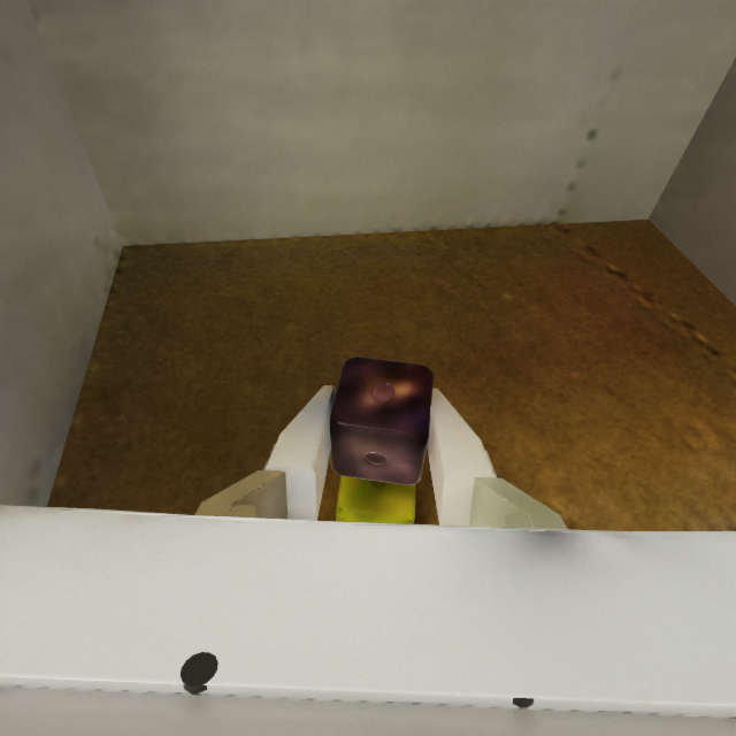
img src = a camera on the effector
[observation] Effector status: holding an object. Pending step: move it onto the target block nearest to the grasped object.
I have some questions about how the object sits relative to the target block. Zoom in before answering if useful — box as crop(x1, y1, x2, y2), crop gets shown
crop(280, 380, 460, 560)
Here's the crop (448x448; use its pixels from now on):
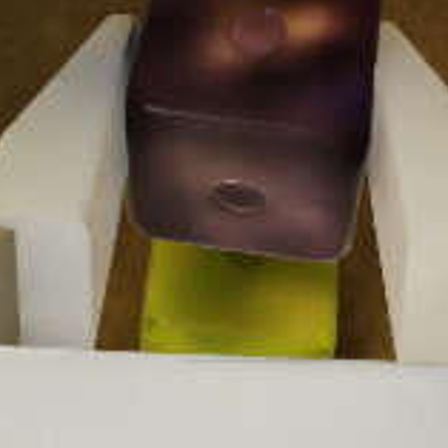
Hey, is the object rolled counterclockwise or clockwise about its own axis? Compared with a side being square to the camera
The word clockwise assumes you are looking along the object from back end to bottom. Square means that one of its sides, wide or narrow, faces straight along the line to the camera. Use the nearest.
Clockwise
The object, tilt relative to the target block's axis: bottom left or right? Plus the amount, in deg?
1° right
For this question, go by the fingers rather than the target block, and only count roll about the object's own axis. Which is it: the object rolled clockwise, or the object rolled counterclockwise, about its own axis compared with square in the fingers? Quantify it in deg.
7° clockwise
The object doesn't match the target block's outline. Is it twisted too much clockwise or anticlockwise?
clockwise
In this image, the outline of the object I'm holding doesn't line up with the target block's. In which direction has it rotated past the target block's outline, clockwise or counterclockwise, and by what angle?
Clockwise, 4°.
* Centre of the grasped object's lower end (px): (250, 164)
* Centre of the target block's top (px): (243, 247)
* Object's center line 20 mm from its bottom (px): (254, 94)
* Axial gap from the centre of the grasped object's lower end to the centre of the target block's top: 28 mm
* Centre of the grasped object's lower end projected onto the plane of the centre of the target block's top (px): (242, 246)
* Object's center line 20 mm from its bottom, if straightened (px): (257, 95)
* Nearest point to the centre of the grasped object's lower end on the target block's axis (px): (252, 165)
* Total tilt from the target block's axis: 1°
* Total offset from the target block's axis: 0 mm
